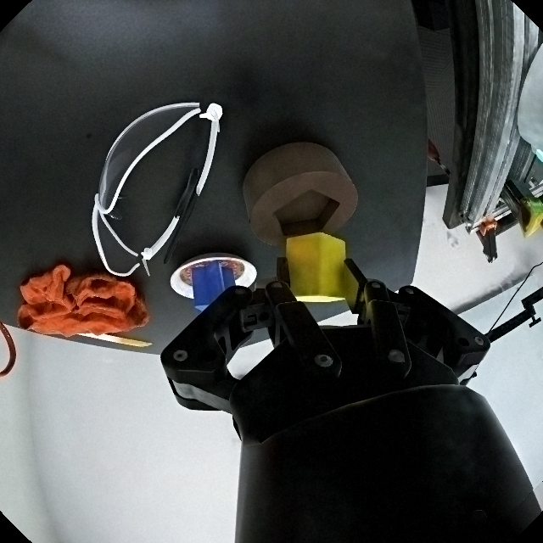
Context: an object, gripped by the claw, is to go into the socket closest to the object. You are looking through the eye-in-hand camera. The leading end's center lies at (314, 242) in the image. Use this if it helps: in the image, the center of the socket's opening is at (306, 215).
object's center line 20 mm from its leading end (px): (315, 270)
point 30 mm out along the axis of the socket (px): (320, 253)
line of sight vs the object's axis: 71 degrees
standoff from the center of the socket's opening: 10 mm
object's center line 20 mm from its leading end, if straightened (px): (323, 267)
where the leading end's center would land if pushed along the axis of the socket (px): (310, 231)
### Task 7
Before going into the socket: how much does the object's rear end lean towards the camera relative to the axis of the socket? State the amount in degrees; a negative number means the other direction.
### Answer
-10
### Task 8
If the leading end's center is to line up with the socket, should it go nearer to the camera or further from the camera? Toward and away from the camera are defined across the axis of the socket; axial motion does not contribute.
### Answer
nearer
